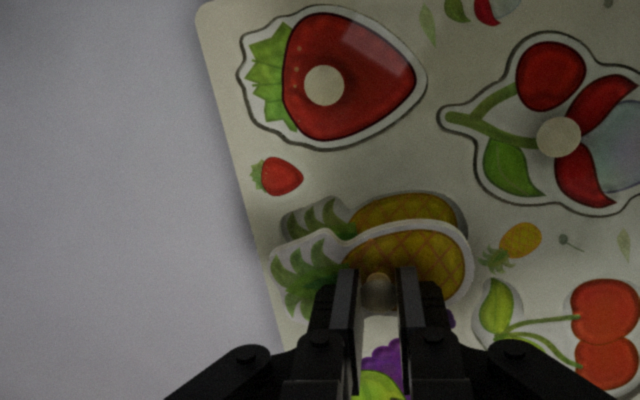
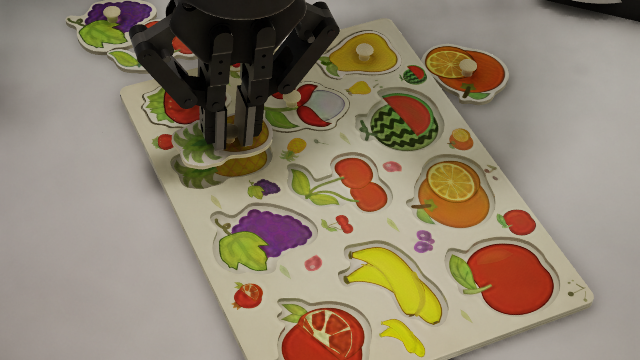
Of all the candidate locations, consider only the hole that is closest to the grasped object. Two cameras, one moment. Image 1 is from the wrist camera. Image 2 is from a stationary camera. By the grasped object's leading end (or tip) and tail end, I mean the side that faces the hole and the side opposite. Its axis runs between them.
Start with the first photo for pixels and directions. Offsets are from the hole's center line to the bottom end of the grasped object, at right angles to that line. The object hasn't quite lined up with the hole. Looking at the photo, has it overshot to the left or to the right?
It has overshot to the right.
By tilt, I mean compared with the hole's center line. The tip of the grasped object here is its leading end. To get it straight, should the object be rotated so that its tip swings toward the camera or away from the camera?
Away from the camera
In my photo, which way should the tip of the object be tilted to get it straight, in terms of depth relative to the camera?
Away from the camera
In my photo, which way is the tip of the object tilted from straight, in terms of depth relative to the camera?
Toward the camera
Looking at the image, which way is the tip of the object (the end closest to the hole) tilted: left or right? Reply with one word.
left
